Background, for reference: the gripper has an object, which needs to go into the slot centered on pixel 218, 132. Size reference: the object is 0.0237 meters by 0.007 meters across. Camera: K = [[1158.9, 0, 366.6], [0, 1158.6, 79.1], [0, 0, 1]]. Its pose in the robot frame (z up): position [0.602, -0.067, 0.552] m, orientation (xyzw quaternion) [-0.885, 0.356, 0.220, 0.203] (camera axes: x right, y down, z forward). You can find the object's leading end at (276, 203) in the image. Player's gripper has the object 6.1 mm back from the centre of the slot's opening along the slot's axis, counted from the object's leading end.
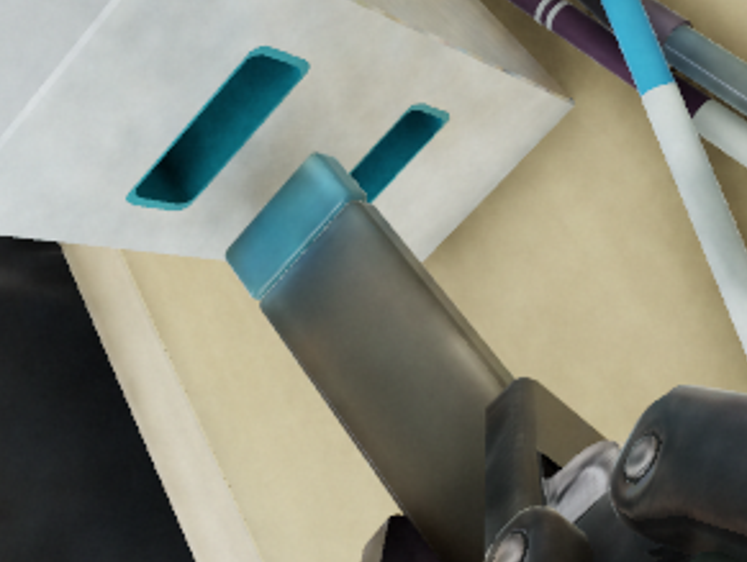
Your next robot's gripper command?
Shift the object 17.1 mm toward the viewer. Then guide it straight in.
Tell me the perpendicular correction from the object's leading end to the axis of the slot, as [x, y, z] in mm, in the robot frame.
[6.3, 0.0, 15.9]
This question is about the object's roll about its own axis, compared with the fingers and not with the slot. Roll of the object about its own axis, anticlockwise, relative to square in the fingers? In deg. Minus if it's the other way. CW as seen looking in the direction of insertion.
-2
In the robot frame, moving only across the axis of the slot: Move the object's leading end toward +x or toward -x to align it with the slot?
+x
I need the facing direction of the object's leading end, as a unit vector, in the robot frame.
[-0.03, 1.00, 0.02]
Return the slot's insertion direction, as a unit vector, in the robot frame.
[0.00, 1.00, 0.00]
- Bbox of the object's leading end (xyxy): [217, 146, 335, 257]
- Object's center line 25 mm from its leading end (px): (366, 322)
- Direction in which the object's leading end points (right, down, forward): [-0.57, -0.65, 0.50]
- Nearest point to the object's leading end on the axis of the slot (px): (238, 161)
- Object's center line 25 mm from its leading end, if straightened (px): (361, 325)
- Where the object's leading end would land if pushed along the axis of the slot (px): (257, 176)
